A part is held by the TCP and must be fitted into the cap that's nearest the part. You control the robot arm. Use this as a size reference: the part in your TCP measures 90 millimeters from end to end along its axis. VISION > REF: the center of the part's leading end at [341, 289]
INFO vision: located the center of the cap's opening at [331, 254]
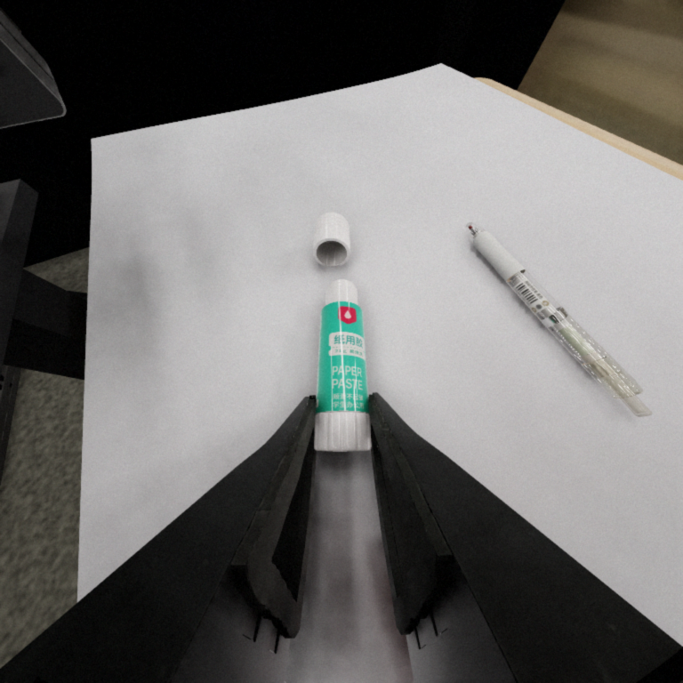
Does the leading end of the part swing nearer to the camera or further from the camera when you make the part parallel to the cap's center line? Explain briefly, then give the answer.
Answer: If it were straight, the part would be seen about 51° from end-on
It's seen about 49° from end-on
Its tail end leans 51 - 49 = 2° nearer to the camera, so its leading end points further from the camera
So: nearer
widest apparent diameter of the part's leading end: 28 px
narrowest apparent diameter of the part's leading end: 19 px
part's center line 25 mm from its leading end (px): [341, 322]
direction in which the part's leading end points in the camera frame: [-0.01, -0.89, 0.45]
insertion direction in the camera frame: [-0.01, -0.91, 0.41]
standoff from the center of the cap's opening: 28.0 mm
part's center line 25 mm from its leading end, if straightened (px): [341, 323]
